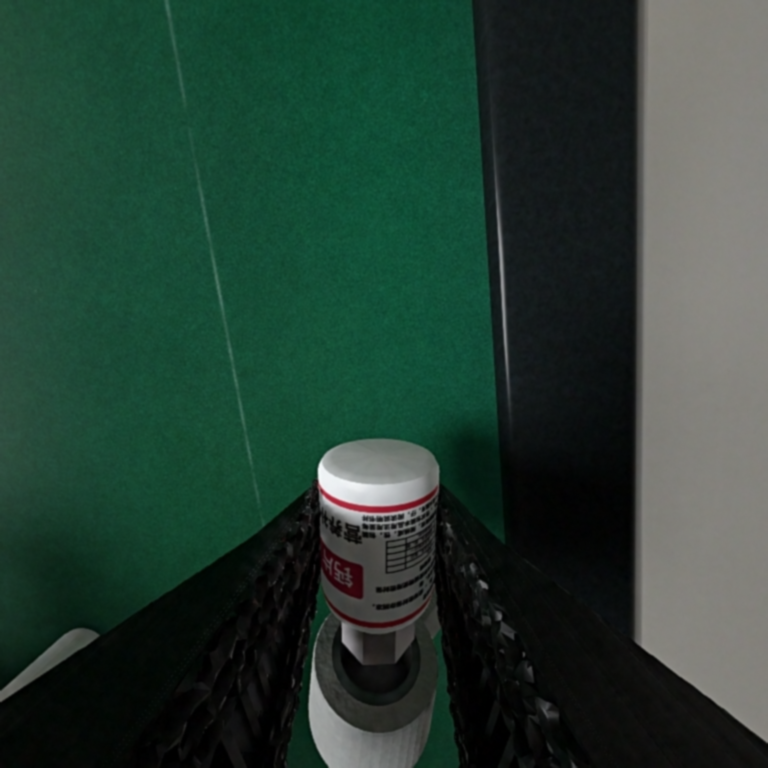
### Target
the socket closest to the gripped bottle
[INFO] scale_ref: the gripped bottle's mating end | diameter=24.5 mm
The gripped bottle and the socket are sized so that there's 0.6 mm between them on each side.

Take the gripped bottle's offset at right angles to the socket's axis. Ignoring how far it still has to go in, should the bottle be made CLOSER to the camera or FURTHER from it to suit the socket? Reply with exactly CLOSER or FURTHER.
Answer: FURTHER
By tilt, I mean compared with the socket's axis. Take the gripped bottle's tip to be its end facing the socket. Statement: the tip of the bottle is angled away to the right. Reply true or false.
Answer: true
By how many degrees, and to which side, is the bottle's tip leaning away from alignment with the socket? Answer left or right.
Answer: 6 degrees, right
